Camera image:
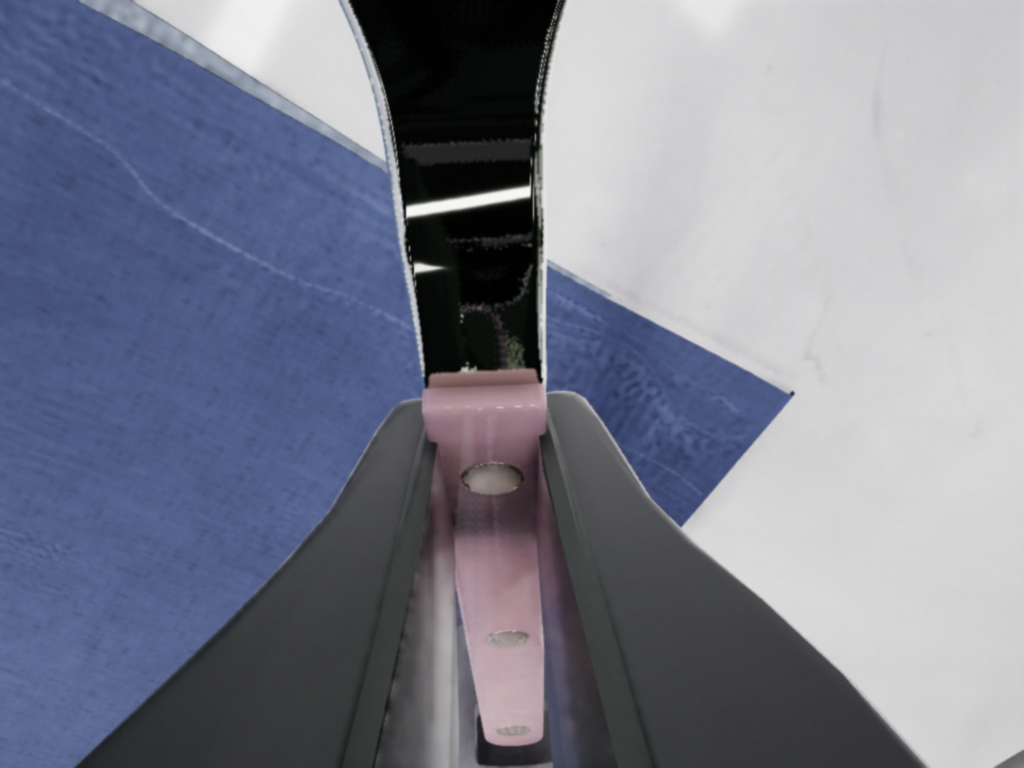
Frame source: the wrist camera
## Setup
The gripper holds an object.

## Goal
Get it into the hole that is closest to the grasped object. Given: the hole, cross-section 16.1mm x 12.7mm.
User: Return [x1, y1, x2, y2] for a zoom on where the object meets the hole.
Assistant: [400, 598, 570, 768]
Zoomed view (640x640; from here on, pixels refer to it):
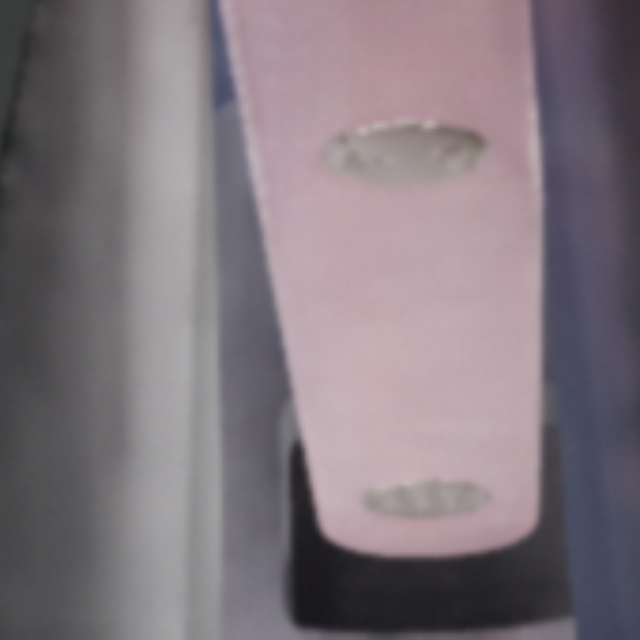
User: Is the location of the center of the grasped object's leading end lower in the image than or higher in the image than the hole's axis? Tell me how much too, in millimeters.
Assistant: higher, 0.7 mm
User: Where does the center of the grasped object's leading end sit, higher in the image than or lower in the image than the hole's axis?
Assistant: higher
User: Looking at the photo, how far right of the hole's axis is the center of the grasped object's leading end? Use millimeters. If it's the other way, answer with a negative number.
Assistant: -0.2
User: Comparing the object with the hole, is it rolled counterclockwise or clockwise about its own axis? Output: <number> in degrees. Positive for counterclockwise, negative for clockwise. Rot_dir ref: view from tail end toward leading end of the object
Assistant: -1
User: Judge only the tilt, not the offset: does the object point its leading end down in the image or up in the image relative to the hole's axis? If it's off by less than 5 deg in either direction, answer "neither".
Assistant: down
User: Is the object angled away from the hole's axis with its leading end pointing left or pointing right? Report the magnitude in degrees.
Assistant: right, 1 deg
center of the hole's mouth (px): (433, 504)
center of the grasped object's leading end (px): (429, 486)
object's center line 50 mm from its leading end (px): (398, 137)
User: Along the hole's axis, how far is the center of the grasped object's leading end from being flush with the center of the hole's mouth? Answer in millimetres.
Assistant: Can't tell exactly from nearly end-on: probably 0 to 8 mm. A look from the side would settle it.
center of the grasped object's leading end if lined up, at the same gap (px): (433, 501)
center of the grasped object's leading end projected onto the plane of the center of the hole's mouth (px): (429, 490)
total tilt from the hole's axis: 7 deg
